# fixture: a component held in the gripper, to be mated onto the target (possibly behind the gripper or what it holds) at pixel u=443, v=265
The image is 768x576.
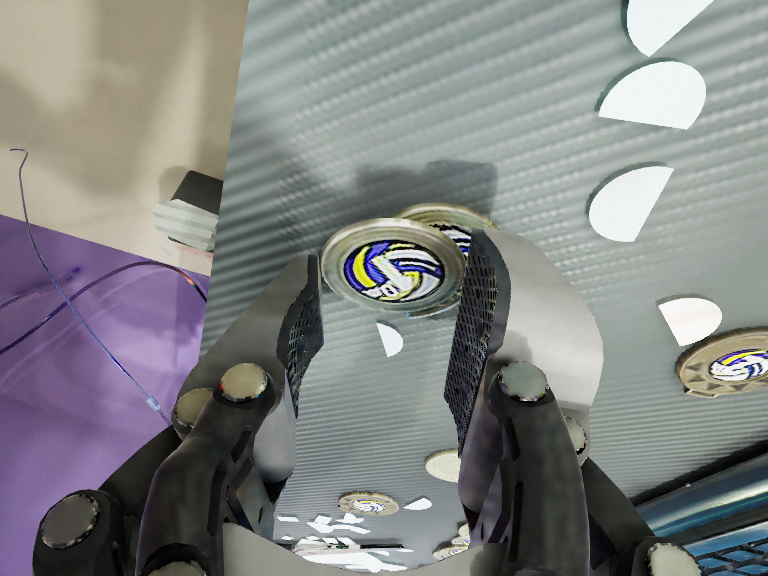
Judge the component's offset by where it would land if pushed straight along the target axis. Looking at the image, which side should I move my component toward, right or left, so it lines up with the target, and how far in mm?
Right, 13 mm
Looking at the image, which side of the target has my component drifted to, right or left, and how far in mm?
Left, 13 mm
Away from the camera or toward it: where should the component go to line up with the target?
Away from it
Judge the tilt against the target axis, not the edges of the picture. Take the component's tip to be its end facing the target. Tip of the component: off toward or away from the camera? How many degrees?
Toward, 6°
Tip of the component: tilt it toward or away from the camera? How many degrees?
Away, 6°
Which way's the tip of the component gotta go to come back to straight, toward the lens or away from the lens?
Away
